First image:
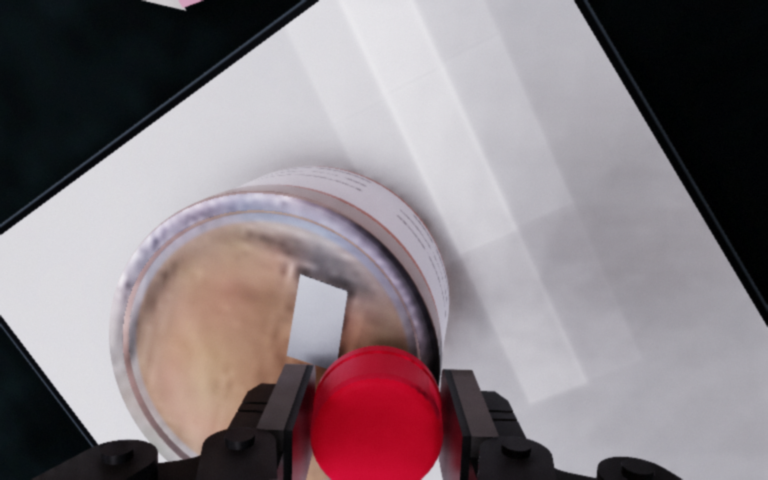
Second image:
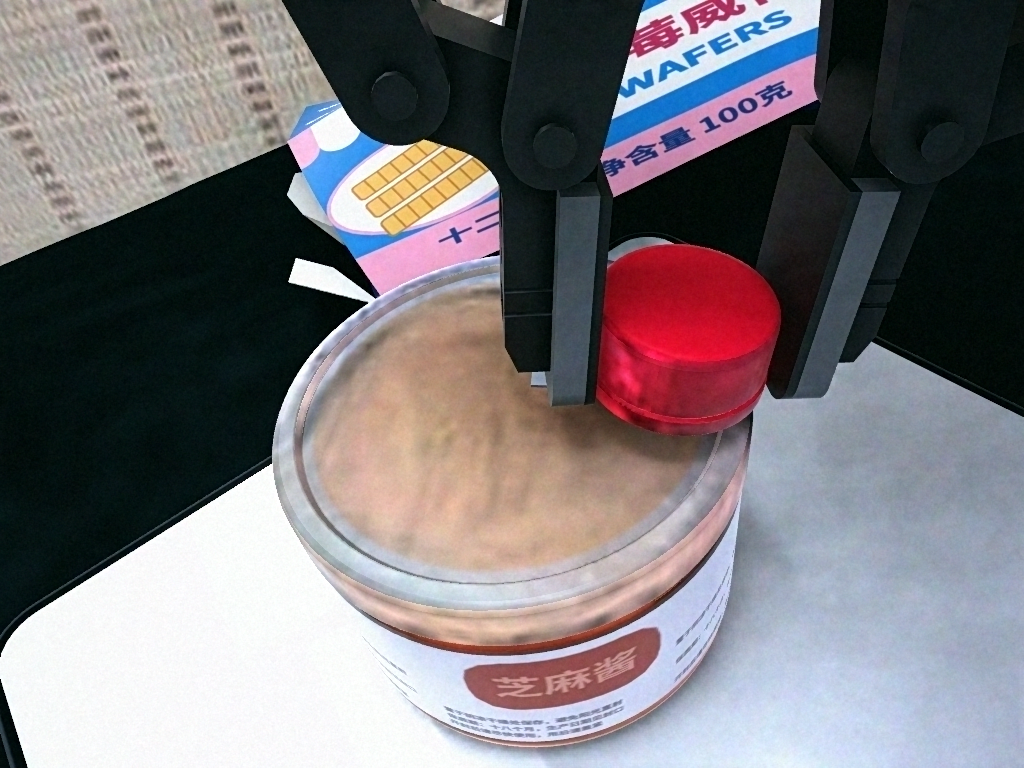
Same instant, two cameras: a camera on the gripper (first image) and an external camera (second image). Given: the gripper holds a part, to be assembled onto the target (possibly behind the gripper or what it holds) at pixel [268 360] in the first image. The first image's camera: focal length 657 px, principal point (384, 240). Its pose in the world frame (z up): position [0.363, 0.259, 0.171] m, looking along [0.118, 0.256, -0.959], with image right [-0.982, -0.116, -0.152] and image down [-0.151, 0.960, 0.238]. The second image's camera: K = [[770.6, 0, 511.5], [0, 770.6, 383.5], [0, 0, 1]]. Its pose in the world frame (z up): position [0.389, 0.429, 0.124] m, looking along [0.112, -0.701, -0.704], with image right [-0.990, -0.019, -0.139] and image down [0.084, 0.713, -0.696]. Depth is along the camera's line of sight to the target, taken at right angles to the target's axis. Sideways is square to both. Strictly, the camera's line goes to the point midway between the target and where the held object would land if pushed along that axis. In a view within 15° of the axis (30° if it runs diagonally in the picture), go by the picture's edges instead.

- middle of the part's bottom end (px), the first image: (377, 405)
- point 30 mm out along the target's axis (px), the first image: (221, 420)
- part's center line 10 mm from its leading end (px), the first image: (376, 427)
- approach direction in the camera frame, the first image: [0.15, -0.24, 0.96]
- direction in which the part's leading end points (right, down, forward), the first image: [0.01, -0.25, 0.97]
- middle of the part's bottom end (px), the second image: (672, 367)
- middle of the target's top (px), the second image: (505, 395)
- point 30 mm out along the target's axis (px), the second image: (476, 261)
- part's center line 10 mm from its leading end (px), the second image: (682, 321)
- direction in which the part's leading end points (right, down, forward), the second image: [0.00, 0.71, 0.71]
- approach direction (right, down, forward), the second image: [0.14, 0.70, 0.70]
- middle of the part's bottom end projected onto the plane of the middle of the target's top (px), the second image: (672, 394)
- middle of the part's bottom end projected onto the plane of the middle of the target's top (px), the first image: (381, 392)

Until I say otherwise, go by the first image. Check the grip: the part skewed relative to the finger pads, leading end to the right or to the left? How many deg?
0°

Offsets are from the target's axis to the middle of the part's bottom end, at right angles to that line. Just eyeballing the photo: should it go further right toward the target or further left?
It should go further left.

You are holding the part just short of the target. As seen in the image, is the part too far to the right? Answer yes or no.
Yes
